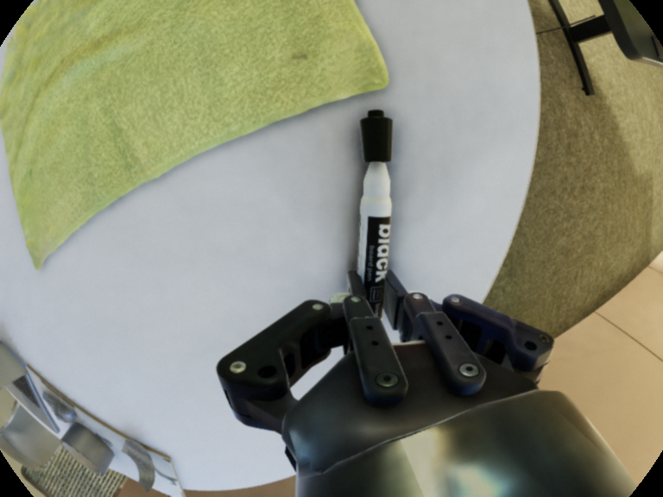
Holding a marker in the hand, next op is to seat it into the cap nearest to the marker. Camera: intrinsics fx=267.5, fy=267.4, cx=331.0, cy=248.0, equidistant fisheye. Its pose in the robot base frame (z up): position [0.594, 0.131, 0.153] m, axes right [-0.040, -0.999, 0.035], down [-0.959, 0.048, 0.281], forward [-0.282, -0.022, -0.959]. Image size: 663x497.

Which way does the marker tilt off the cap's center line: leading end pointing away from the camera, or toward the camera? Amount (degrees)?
0°
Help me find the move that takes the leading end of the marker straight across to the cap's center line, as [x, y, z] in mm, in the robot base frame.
[0.0, 0.1, 0.1]
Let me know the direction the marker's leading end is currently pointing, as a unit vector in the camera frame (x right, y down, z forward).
[0.02, -0.95, -0.30]
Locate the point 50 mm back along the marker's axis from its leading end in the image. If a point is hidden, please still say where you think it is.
[373, 251]
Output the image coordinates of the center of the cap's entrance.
[377, 161]
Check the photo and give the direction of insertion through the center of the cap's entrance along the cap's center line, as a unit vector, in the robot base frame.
[1.00, 0.00, 0.00]
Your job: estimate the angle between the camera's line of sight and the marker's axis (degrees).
88°
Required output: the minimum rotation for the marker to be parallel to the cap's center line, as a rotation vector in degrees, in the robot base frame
[0, 1, 3]
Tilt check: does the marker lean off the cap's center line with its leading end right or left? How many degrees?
right, 3°
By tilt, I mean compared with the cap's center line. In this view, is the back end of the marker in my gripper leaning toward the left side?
Yes
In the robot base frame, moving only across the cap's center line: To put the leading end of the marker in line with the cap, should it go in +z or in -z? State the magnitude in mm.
Hard to tell from this view: somewhere between 2.0 mm -z and 9.0 mm +z. A closer look or another angle would help.
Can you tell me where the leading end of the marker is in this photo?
[377, 162]
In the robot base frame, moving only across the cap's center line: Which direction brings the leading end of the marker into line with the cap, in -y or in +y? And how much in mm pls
+y, 0.1 mm
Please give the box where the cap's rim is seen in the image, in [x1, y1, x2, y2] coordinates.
[363, 160, 391, 161]
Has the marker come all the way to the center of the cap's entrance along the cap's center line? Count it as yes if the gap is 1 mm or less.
yes
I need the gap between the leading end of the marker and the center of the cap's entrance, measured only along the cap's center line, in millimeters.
0.8 mm
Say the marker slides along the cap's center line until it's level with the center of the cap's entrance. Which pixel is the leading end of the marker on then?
[377, 161]
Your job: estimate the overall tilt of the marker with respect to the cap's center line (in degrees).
3°
